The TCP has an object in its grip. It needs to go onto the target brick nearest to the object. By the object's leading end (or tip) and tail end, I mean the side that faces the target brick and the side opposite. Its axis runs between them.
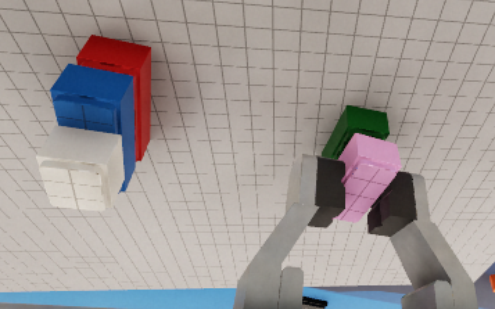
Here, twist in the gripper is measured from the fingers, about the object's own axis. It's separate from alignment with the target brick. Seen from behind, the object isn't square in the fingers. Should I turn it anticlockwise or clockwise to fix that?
anticlockwise
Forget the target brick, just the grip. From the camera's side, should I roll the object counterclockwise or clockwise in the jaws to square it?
counterclockwise
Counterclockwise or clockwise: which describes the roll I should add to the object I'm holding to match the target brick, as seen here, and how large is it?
Counterclockwise, 6°.
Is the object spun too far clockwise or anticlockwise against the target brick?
clockwise
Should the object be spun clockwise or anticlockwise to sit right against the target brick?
anticlockwise
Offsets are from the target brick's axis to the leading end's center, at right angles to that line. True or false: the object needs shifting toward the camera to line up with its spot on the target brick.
False
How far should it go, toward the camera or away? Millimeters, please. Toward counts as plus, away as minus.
-3 mm
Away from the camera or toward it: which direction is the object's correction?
Away from the camera.
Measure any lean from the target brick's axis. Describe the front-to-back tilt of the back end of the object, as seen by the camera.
Leaning toward the camera
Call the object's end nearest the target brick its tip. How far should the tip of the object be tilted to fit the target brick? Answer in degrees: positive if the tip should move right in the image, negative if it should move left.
+2°
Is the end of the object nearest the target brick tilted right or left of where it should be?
left
